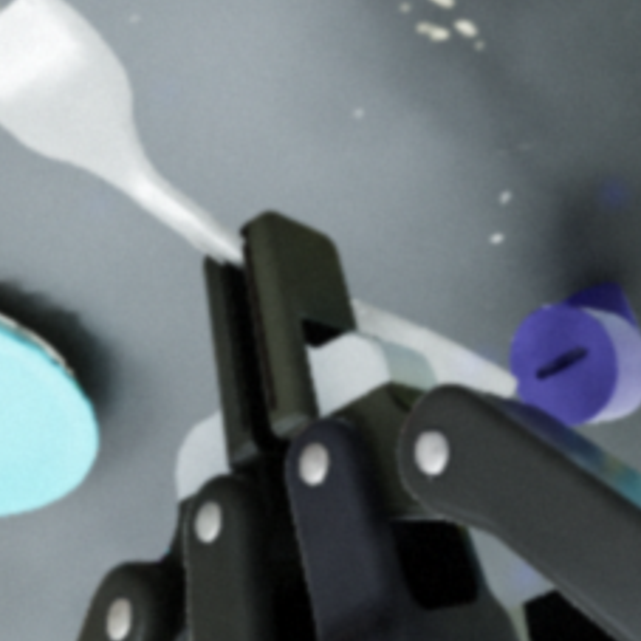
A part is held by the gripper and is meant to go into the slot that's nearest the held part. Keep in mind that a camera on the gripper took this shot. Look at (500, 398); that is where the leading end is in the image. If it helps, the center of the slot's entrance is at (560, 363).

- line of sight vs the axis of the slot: 20°
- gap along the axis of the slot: 19 mm
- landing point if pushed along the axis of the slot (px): (529, 396)
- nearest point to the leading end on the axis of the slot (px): (534, 362)

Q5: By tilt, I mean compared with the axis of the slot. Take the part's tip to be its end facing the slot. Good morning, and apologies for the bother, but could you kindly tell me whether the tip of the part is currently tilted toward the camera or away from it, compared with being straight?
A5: Toward

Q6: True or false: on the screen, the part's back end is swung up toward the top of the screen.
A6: True

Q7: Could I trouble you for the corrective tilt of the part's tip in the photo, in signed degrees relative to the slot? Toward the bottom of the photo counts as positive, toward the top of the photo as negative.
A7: -18°

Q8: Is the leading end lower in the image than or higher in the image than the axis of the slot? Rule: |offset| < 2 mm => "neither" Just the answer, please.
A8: lower

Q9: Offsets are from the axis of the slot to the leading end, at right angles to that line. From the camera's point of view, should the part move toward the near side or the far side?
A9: Toward the near side.
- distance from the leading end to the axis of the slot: 13 mm
